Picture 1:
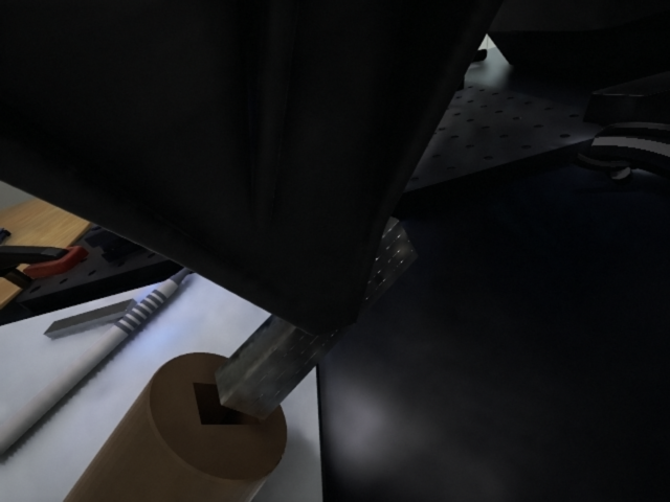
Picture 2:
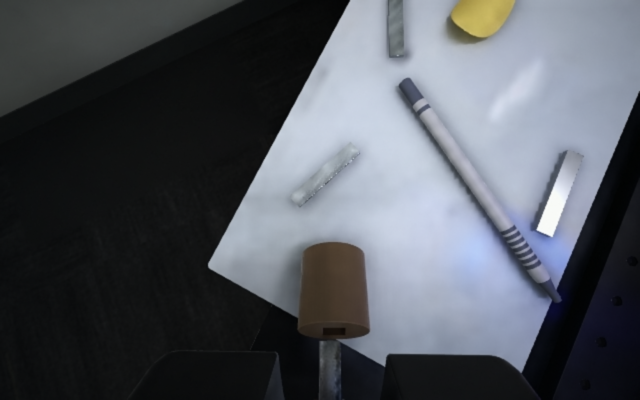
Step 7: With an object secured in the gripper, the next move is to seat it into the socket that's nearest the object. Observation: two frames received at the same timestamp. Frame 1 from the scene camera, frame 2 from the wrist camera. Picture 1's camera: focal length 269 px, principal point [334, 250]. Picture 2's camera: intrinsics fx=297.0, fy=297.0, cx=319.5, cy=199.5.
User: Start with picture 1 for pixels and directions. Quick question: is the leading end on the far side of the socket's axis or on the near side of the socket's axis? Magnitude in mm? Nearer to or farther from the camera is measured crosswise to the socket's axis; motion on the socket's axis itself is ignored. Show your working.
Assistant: Picture 1: leading end at [238, 397], socket at [227, 403]
Picture 2: leading end at [329, 340], socket at [333, 331]
Let g be the gap along the axis, d the offset away from picture 1's camera, and s the offset to the right in picture 1
s ≈ 1.4 mm
In picture 1 it looks 2.4 mm out along the axis: 0.8 g + 0.59 d - 0.01 s = 2.4
In picture 2 it looks -2.2 mm across the axis (right is positive): 0.74 d - 0.67 s = -2.2
Solving: g = 4.3 mm, d = -1.7 mm
=> 1.7 mm to the near side
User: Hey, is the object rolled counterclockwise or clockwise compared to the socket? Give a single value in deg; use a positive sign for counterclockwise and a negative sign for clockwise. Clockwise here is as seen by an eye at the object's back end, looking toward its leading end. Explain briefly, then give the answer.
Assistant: Across its leading end, its midline runs from [216, 389] to [258, 404]
Matched to the socket, that would run from [216, 391] to [258, 402]
So it's rolled about 4° clockwise
=> -4
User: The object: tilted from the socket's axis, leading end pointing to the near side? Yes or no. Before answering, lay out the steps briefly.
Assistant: If it were straight, the object would be seen about 55° from end-on
It's seen about 63° from end-on
Its back end leans 63 - 55 = 8° to the far side, so its leading end points to the near side
=> yes
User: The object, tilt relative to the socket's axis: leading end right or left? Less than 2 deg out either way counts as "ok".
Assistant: left
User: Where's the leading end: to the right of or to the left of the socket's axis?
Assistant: right
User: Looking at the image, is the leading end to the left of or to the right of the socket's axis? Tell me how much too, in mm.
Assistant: 1.4 mm right
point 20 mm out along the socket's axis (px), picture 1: [273, 340]
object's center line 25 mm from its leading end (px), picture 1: [310, 322]
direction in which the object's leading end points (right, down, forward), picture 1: [-0.70, 0.71, -0.10]
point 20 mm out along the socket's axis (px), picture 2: [334, 376]
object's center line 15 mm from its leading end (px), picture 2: [329, 374]
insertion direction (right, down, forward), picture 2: [0.02, -0.80, 0.59]
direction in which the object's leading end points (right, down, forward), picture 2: [0.01, -0.90, 0.43]
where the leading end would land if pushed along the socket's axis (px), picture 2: [329, 331]
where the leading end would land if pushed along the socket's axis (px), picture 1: [228, 411]
